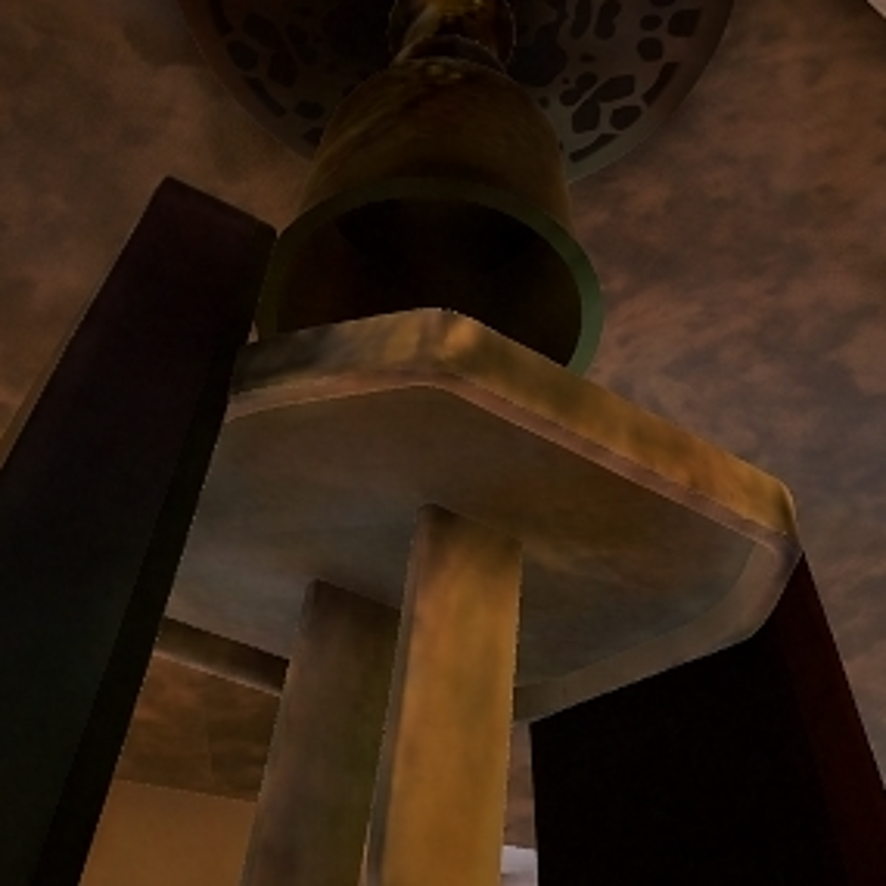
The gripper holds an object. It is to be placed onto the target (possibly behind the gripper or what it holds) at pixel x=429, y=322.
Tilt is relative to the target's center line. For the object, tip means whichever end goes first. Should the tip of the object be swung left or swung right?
It should be swung left.
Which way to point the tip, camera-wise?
Away from the camera.
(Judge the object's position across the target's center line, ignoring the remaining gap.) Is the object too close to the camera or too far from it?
Too close
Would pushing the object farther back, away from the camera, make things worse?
No
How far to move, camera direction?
4.3 mm away from the camera.
